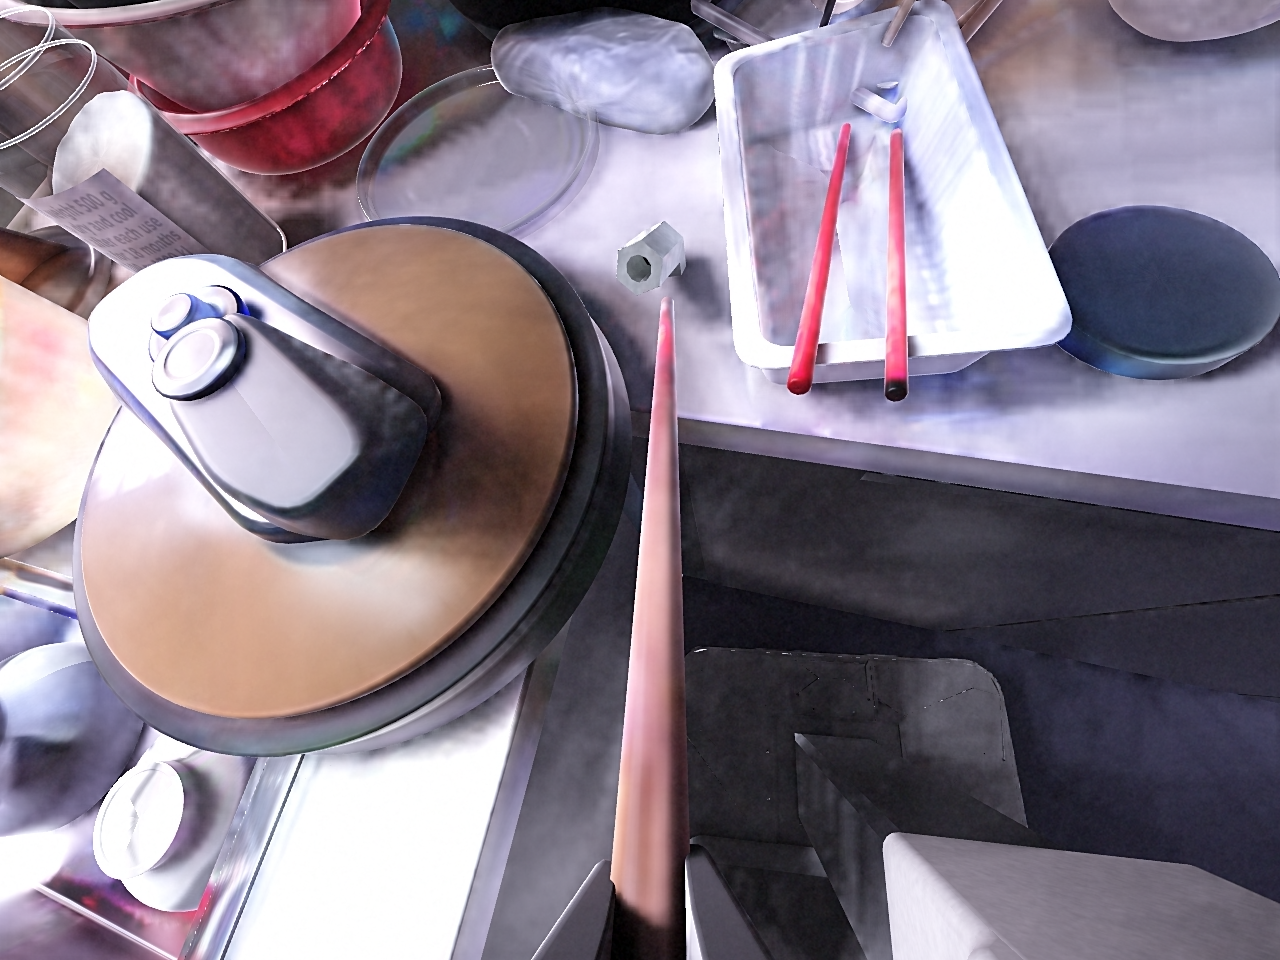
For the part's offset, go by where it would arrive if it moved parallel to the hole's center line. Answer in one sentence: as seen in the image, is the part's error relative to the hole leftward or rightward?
Its error is rightward.
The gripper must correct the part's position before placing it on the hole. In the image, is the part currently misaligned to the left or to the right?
To the right
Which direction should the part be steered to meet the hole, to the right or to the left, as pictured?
It should be steered to the left.
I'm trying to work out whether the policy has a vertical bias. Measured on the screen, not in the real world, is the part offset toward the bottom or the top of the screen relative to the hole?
Bottom
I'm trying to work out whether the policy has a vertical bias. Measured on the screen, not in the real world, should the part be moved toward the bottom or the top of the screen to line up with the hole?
Top
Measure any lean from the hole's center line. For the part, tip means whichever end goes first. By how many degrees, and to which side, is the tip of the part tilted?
12° to the left
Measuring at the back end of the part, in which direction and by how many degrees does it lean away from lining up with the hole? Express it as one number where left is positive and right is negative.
-12°
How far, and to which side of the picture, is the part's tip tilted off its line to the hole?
12° to the left
